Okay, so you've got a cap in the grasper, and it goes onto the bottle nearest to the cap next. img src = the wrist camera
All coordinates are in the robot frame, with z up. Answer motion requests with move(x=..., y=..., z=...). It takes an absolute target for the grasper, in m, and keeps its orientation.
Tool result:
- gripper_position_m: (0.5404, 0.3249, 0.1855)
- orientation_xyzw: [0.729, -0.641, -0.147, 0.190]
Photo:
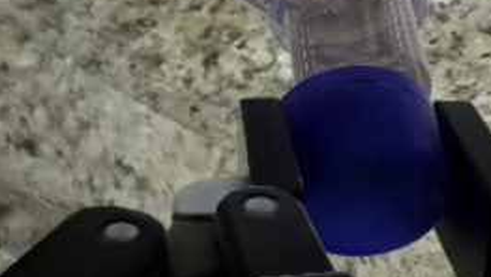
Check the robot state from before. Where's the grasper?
(0.5404, 0.3249, 0.1855)
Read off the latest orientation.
[0.729, -0.641, -0.147, 0.190]
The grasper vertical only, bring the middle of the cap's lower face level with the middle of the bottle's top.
move(x=0.5404, y=0.3249, z=0.1795)
